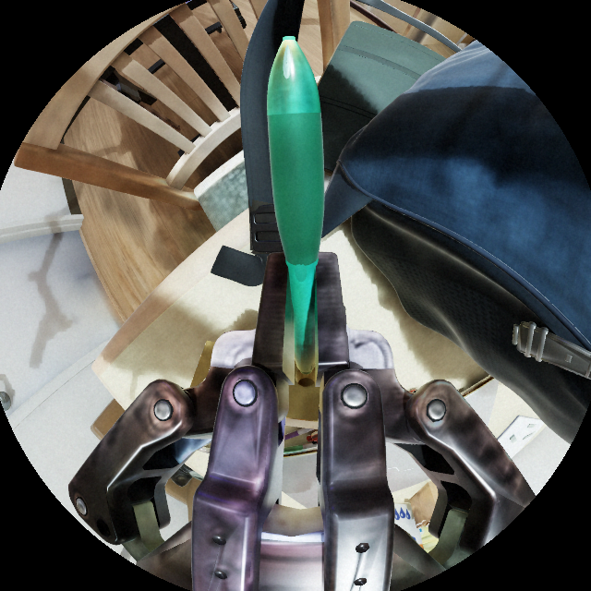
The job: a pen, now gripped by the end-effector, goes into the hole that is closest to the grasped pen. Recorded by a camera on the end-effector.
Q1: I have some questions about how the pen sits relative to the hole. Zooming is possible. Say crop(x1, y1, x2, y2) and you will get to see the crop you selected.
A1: crop(240, 310, 340, 410)
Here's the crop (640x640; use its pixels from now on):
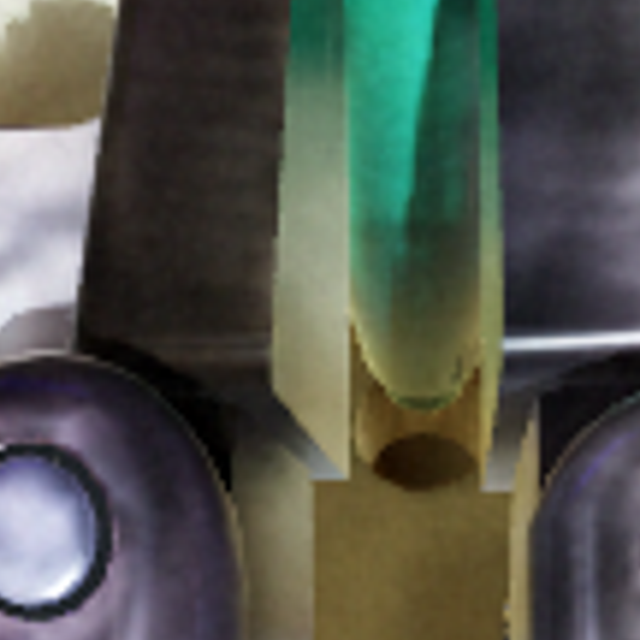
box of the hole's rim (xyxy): [354, 364, 491, 490]
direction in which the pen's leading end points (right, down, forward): [0.05, 0.66, 0.75]
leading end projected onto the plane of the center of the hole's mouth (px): [423, 391]
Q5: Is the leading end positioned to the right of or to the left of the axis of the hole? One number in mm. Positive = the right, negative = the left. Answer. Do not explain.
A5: 0.1
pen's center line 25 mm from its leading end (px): [419, 265]
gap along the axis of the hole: 3.7 mm
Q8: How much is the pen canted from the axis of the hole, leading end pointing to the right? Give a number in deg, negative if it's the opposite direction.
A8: 0
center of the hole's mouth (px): [423, 426]
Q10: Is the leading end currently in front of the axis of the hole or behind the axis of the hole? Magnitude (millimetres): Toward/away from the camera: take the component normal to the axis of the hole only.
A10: 3.7 mm behind
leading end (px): [423, 378]
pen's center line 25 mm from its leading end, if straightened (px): [421, 265]
